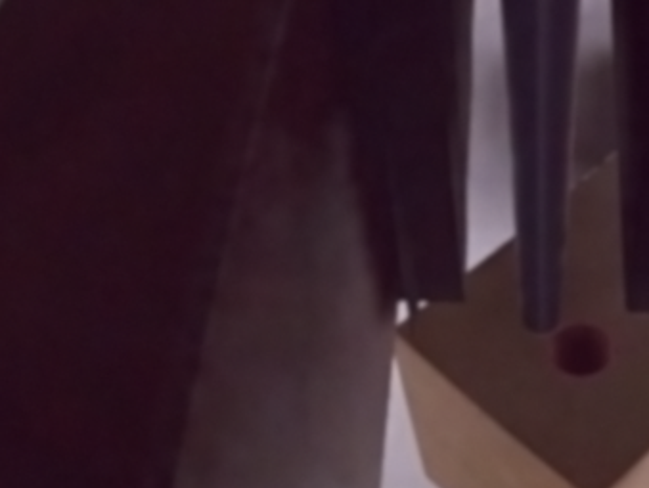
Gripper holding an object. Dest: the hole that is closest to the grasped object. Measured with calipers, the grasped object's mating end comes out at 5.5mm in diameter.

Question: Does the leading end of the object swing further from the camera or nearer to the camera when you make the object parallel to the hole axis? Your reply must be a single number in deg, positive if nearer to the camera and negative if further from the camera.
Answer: -1
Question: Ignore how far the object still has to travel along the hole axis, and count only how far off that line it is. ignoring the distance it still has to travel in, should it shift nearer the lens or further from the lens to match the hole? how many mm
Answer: further from the lens, 3.5 mm
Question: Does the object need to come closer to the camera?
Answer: No.
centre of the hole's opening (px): [581, 350]
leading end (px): [541, 325]
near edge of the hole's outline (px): [581, 376]
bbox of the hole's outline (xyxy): [549, 324, 612, 376]
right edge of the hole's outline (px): [612, 349]
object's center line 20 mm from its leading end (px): [540, 223]
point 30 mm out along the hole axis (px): [585, 210]
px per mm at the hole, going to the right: 8.6
